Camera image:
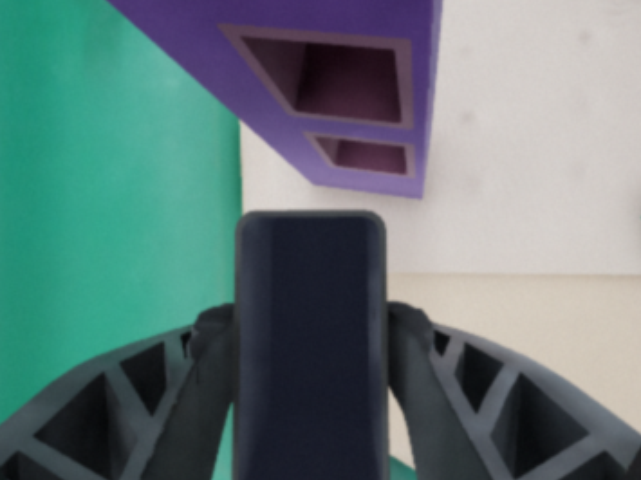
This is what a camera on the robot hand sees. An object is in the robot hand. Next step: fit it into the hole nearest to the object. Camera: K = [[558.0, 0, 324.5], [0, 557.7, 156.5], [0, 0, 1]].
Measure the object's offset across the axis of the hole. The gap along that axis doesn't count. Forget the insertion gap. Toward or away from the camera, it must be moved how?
Toward the camera
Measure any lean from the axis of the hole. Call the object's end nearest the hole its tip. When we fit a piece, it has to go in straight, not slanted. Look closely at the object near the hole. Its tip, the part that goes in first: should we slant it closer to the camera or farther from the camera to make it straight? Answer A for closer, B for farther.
B
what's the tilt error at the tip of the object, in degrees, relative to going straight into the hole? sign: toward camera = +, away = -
+5°
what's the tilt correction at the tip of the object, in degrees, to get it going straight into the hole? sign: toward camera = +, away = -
-5°
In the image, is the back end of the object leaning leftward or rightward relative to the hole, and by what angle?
Rightward, 9°
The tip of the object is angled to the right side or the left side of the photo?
It is angled to the left side.
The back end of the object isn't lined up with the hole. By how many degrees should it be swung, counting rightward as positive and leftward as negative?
-9°
